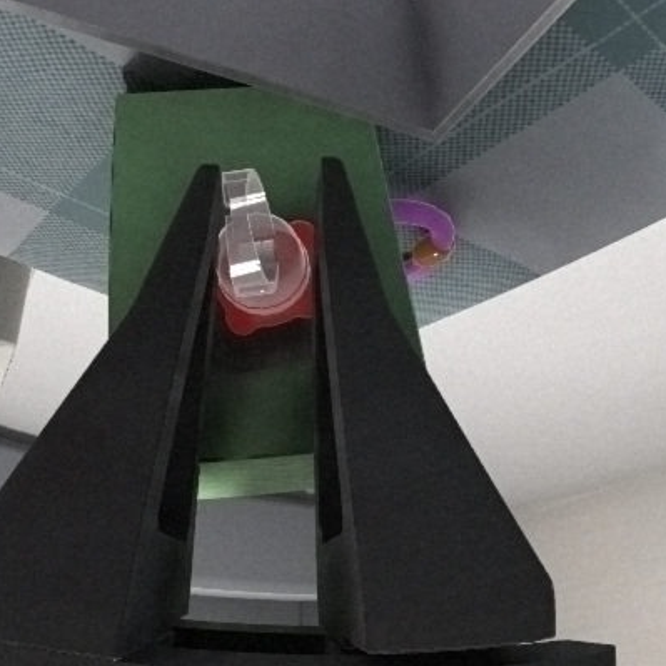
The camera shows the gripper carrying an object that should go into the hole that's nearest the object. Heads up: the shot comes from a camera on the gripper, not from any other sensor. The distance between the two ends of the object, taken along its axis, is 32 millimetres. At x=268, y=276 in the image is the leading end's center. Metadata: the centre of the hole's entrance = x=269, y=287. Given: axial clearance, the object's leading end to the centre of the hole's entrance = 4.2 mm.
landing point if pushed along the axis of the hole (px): x=267, y=286
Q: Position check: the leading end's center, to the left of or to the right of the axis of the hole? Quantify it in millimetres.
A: 0 mm
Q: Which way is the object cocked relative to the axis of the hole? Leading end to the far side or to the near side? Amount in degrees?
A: far side, 9°
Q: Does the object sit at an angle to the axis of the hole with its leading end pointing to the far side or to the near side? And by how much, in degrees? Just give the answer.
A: far side, 9°
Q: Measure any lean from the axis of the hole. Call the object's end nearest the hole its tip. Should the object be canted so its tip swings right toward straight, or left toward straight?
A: Left
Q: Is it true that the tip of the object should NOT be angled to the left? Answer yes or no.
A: no
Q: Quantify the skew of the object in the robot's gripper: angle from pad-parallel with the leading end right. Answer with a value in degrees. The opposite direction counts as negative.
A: 9
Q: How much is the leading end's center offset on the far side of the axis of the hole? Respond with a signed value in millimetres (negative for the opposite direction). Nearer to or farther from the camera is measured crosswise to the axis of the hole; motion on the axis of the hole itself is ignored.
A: 0
